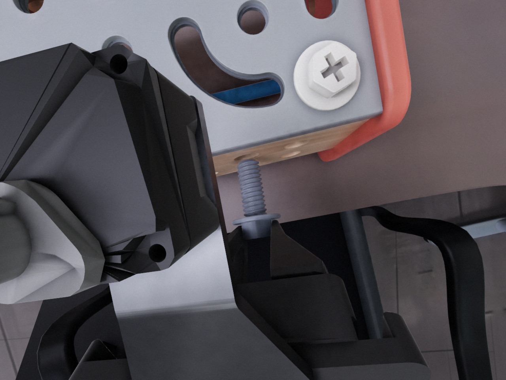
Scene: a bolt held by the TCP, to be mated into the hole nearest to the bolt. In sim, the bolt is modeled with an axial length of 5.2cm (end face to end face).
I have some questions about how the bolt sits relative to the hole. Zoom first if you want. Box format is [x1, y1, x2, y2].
[190, 130, 330, 270]
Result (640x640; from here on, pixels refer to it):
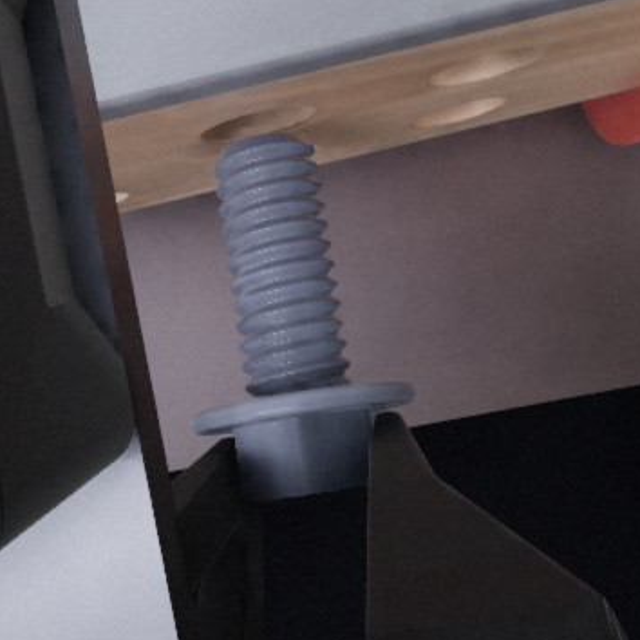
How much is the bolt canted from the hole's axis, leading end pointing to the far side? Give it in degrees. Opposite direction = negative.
6.7
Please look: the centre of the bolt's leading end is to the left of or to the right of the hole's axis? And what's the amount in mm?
0 mm
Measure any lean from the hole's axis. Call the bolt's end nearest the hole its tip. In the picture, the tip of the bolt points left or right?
right
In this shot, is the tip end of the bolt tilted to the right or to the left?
It's tilted to the right.
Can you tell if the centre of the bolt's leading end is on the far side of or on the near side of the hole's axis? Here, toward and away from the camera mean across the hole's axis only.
far side
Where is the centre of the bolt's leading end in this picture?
[265, 146]
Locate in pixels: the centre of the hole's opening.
[257, 124]
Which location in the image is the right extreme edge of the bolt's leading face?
[312, 138]
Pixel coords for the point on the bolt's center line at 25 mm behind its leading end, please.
[290, 307]
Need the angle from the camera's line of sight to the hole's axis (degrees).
78.7
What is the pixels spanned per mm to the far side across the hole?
1.3
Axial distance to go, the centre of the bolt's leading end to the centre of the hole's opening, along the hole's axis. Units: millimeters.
3 mm
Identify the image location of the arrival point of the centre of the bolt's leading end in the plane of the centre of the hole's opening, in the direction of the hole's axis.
[260, 128]
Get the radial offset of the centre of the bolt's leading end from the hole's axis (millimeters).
4
